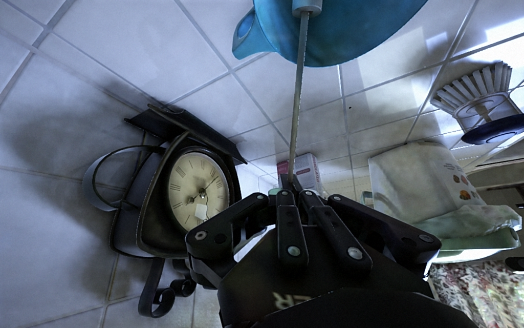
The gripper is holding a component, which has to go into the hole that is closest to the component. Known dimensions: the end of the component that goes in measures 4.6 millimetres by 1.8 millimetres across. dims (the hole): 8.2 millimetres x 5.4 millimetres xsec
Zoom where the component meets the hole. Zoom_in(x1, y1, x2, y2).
zoom_in(270, 0, 370, 100)
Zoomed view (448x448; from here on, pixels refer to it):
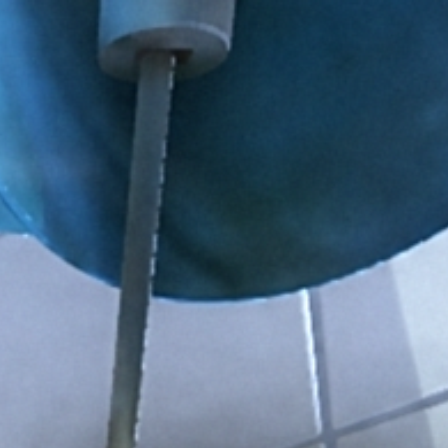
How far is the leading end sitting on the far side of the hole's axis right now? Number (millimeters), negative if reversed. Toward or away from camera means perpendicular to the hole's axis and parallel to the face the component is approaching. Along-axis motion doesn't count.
-4.1
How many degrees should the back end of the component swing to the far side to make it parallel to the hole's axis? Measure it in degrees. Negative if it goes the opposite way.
1
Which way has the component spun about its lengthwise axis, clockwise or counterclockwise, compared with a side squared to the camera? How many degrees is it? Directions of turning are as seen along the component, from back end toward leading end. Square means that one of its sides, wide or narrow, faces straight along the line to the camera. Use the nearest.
Can't tell exactly from this view: somewhere between 16° clockwise and 17° counterclockwise. A closer look or another angle would help.
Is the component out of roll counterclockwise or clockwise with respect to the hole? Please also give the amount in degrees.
Unclear from this view: probably between 0° and 33° counterclockwise. A closer look or another angle would help.
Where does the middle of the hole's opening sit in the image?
[162, 56]
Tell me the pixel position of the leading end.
[157, 54]
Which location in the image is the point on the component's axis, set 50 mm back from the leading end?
[123, 429]
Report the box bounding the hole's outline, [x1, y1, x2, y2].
[130, 47, 195, 65]
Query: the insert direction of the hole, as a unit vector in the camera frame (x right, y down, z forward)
[0.02, -0.94, -0.35]
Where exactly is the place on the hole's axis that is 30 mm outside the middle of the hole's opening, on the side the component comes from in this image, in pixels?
[141, 288]
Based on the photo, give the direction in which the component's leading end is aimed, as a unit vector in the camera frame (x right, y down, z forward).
[0.03, -0.94, -0.33]
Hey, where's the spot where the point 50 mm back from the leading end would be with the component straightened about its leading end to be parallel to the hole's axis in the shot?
[125, 429]
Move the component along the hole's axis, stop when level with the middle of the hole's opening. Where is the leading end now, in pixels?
[158, 44]
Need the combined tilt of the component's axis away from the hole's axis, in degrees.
1°
